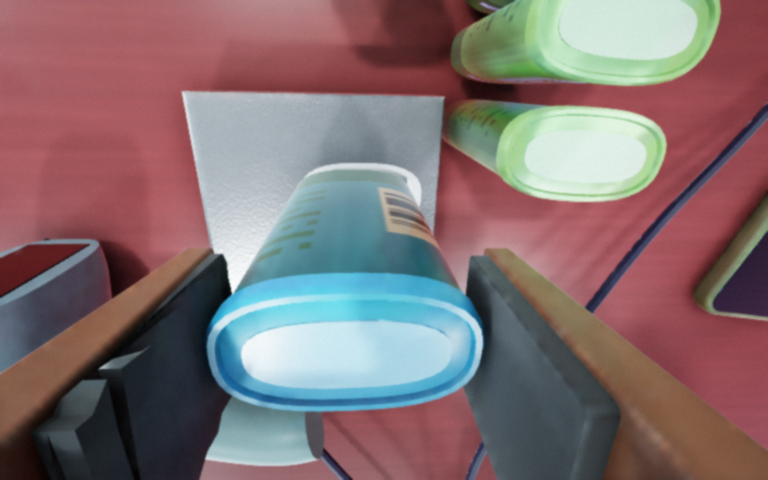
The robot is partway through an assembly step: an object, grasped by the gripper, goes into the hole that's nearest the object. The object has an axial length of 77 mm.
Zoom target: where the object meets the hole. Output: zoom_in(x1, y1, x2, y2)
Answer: zoom_in(250, 120, 550, 420)
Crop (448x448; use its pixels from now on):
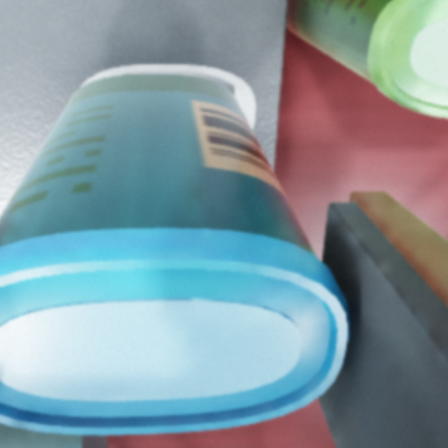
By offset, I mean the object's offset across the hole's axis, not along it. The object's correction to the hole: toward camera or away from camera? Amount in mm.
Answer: Away from camera, 3.5 mm.
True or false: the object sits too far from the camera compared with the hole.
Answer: False
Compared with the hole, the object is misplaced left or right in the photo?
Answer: Left
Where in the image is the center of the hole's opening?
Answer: (166, 114)
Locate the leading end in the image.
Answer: (154, 120)
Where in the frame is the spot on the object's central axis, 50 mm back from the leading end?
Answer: (151, 222)
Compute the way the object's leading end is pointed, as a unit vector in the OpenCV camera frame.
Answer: [-0.07, -0.39, 0.92]
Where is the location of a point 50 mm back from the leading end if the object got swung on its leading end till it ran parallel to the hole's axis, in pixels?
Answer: (149, 224)
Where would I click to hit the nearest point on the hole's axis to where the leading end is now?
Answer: (166, 134)
